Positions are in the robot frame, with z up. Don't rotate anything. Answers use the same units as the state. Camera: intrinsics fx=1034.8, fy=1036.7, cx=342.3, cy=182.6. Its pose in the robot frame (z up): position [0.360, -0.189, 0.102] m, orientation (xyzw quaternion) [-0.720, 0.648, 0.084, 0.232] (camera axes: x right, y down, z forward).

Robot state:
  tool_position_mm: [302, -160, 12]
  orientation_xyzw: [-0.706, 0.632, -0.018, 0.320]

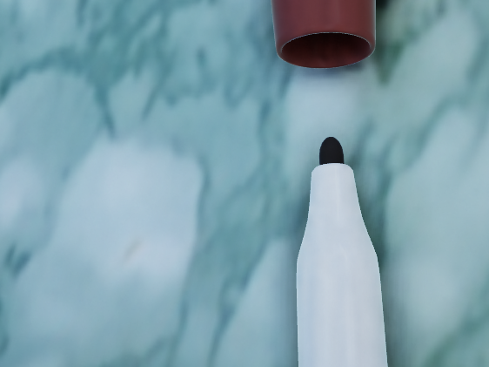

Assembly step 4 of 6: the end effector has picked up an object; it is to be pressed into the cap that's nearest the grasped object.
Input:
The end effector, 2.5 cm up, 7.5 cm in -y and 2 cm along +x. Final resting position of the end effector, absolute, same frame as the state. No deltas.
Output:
[322, -235, 37]
